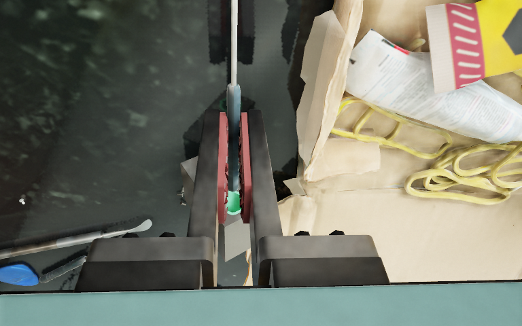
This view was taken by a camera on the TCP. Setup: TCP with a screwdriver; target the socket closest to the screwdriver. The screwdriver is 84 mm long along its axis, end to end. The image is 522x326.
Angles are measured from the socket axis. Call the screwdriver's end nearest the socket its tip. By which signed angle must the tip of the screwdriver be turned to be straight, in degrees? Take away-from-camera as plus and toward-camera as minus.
+5°

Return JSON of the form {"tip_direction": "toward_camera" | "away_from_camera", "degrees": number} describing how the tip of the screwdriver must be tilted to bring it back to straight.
{"tip_direction": "away_from_camera", "degrees": 5}

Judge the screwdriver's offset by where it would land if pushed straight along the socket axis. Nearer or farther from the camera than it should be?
farther
